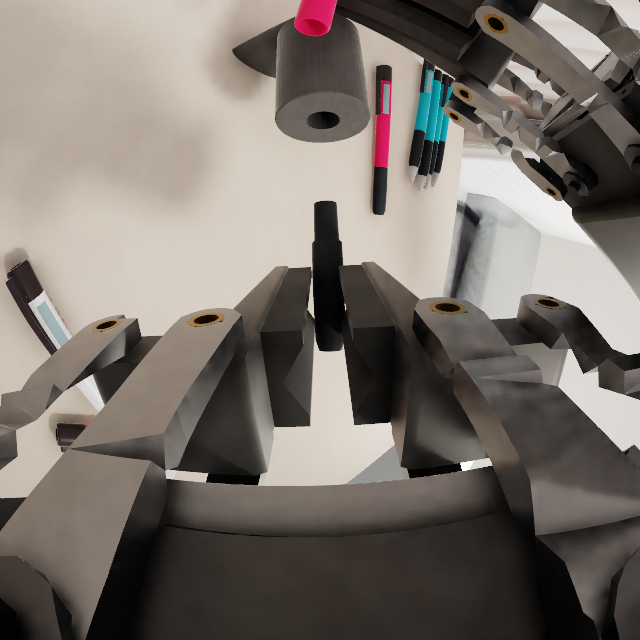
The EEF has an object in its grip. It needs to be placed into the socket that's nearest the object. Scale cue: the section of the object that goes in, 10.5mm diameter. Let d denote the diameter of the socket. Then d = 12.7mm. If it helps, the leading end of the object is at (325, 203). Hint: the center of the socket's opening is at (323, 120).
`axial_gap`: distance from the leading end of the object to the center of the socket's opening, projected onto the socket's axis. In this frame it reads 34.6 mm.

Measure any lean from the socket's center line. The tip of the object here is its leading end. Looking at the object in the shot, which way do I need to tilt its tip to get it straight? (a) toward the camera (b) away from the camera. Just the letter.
b

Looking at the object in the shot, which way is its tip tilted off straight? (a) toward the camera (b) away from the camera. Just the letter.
a

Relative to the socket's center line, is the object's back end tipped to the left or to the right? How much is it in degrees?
0 degrees

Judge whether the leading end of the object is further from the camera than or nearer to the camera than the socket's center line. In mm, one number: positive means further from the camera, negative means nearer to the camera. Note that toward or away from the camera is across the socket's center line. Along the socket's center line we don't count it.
+1

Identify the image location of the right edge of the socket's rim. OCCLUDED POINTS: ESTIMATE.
(340, 120)

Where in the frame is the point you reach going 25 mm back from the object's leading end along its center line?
(328, 274)

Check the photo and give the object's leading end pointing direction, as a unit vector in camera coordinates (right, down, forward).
[-0.04, -1.00, -0.05]

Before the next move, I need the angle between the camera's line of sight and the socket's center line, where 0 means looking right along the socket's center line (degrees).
56

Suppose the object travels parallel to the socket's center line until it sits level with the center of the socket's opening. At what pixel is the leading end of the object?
(321, 121)

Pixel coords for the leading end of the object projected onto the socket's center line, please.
(327, 203)
